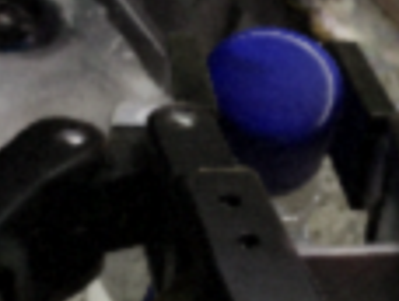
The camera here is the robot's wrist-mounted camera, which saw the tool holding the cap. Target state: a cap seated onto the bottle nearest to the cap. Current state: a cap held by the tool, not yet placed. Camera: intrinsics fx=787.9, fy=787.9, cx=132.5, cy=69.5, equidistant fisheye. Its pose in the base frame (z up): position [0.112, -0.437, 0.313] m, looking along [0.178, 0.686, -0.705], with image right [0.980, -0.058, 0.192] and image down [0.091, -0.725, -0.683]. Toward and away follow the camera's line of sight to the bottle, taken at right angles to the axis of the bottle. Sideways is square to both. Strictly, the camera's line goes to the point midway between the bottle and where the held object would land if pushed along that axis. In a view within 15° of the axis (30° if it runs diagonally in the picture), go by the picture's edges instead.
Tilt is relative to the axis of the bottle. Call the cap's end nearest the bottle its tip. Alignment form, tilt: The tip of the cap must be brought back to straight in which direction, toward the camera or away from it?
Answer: The tip must be brought back 12° toward the camera.
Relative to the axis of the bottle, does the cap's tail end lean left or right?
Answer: Left
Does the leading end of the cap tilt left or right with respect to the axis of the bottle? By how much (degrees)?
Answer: Right, 6 deg
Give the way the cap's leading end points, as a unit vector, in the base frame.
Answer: [0.20, 0.13, -0.97]
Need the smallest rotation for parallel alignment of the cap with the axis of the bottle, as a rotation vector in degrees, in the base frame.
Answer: [-7, 11, 0]
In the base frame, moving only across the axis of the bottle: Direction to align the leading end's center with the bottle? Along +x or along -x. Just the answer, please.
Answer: +x
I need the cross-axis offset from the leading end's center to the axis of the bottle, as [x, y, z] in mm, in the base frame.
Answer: [5.2, -4.2, 0.0]
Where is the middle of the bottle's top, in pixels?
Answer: [272, 176]
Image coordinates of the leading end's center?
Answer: [259, 138]
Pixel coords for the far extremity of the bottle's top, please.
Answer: [289, 141]
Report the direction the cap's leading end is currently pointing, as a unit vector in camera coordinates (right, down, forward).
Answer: [0.00, 0.59, 0.81]
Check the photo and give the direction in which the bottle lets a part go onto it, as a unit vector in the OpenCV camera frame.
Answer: [-0.19, 0.68, 0.71]
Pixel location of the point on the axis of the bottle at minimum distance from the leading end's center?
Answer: [284, 154]
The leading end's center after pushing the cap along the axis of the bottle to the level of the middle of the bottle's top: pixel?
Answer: [248, 160]
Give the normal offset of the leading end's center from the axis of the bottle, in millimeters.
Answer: 6.7 mm
